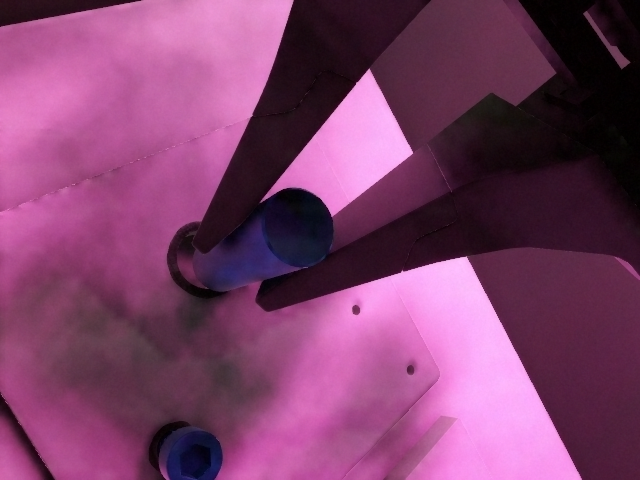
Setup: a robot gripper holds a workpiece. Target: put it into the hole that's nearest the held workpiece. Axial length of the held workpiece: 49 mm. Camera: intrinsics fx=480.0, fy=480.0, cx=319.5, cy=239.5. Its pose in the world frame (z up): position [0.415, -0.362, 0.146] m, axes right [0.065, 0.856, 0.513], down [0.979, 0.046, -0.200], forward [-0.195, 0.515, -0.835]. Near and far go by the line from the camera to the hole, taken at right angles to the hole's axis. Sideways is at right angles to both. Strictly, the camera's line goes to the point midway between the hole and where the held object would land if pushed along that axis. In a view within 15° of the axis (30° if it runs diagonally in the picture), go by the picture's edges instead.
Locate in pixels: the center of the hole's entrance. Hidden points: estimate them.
[207, 258]
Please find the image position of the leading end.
[220, 263]
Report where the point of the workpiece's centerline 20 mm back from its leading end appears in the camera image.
[245, 251]
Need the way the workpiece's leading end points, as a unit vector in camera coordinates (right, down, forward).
[-0.49, 0.19, 0.85]
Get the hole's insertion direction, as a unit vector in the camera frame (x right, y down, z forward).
[-0.51, 0.20, 0.83]
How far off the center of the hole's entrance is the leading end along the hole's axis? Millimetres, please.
1.9 mm
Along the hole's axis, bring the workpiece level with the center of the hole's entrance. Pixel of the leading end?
[218, 264]
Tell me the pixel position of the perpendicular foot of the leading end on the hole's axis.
[209, 257]
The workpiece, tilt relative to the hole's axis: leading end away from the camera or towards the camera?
away
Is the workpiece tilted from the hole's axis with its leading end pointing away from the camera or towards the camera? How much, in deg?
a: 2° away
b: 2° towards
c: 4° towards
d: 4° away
a
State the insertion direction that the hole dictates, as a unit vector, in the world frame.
[0.00, 0.00, -1.00]
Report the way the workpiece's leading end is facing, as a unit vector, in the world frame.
[-0.02, 0.02, -1.00]
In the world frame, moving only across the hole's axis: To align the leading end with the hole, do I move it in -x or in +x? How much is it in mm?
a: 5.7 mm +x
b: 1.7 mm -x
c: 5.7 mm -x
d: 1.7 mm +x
b
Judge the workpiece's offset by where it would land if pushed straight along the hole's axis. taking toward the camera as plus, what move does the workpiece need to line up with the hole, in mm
+2.0 mm
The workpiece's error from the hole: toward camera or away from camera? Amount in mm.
Away from camera, 2.0 mm.
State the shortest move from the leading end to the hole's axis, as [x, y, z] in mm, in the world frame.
[-1.7, -3.1, 0.0]
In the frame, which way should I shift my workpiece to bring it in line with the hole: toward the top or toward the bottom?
top
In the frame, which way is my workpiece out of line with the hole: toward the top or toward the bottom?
bottom
